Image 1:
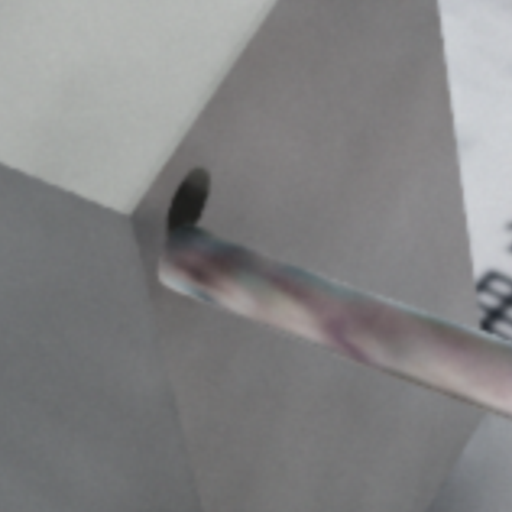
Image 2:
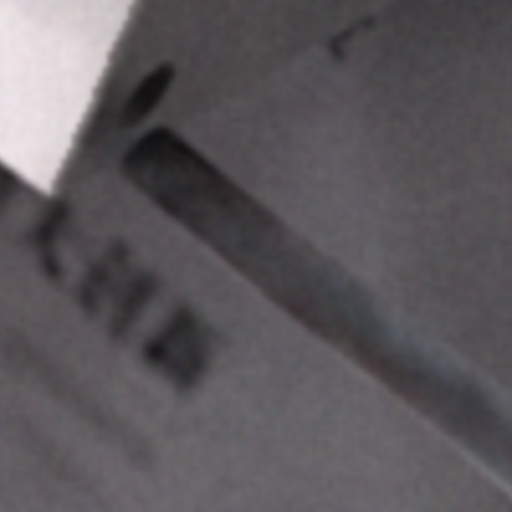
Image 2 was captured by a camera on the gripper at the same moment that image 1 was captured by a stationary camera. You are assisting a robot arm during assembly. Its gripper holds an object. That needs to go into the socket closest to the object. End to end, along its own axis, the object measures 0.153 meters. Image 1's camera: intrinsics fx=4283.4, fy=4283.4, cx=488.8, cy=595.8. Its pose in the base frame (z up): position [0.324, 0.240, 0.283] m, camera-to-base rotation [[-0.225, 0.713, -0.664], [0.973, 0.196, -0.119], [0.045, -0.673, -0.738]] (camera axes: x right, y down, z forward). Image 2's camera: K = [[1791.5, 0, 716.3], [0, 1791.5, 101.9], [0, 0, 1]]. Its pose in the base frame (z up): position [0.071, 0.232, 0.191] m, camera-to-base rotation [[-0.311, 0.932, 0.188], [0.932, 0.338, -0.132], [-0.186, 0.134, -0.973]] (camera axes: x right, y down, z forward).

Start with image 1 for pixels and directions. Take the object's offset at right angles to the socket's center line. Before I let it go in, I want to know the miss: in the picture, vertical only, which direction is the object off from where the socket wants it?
Down
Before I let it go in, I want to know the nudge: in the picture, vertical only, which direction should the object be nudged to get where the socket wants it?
Up
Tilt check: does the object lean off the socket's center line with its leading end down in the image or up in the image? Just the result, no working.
Down
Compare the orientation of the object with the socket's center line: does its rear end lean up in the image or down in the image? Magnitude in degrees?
1.9° up
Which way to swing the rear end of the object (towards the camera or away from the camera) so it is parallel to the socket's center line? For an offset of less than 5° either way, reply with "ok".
ok
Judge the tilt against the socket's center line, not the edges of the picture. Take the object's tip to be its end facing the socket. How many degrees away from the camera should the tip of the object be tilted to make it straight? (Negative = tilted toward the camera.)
-2.9°
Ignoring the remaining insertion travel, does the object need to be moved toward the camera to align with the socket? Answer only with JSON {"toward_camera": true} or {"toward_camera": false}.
{"toward_camera": false}
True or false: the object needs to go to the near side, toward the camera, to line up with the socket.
False
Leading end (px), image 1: [175, 253]
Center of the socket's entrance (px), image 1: [188, 204]
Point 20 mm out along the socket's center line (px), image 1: [433, 305]
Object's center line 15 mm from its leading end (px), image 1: [358, 322]
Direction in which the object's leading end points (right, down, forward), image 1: [-0.87, -0.34, 0.34]
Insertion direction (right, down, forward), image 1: [-0.88, -0.38, 0.29]
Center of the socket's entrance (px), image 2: [147, 96]
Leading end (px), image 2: [141, 149]
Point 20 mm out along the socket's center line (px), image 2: [374, 261]
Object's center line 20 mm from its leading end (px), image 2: [357, 319]
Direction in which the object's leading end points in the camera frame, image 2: [-0.80, -0.59, 0.13]
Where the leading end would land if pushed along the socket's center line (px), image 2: [127, 139]
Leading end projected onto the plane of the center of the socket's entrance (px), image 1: [159, 247]
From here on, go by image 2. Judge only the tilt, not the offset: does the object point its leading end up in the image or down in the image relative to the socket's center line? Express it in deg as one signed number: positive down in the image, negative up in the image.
-1.9
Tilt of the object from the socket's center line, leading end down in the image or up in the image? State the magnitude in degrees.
1.9° up
